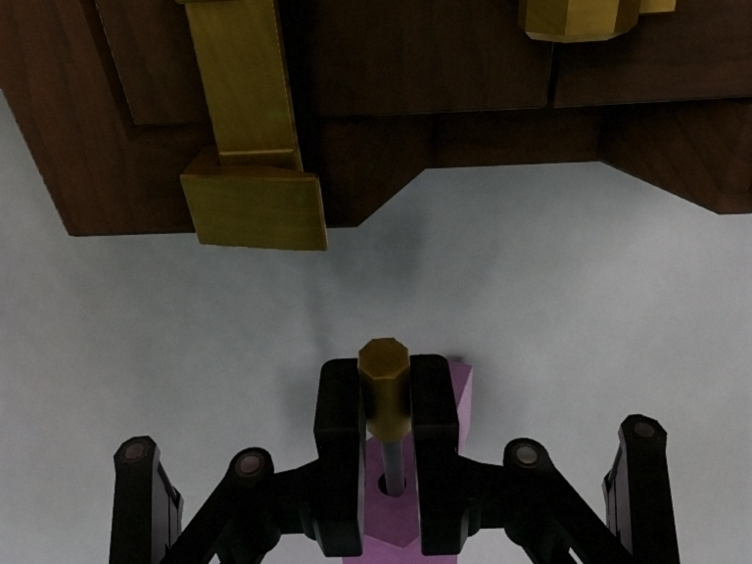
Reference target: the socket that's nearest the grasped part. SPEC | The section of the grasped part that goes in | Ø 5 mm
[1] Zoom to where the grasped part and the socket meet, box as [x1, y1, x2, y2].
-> [310, 400, 450, 540]
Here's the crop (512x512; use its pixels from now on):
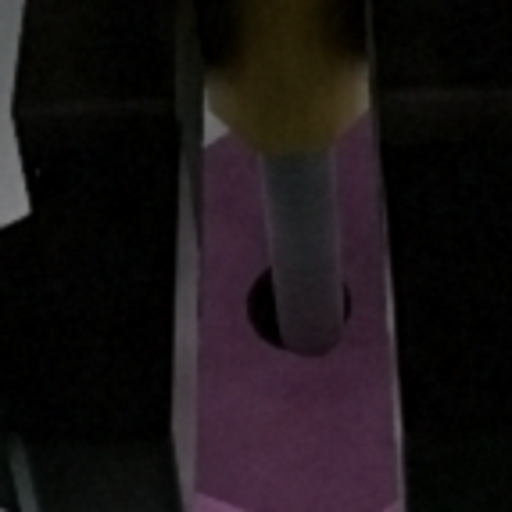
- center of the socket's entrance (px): (298, 304)
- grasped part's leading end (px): (312, 332)
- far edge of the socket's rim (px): (295, 265)
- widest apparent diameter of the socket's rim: 90 px
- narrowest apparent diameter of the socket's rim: 79 px
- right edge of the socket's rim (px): (343, 300)
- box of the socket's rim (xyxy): [254, 265, 343, 344]
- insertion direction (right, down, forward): [0.07, 0.82, 0.57]
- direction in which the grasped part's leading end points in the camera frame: [0.06, 0.68, 0.73]
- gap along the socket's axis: 1 mm
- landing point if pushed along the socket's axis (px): (313, 343)
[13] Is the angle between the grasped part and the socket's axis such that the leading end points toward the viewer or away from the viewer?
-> away
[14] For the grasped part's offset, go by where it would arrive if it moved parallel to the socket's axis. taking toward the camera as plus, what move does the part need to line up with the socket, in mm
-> -4 mm
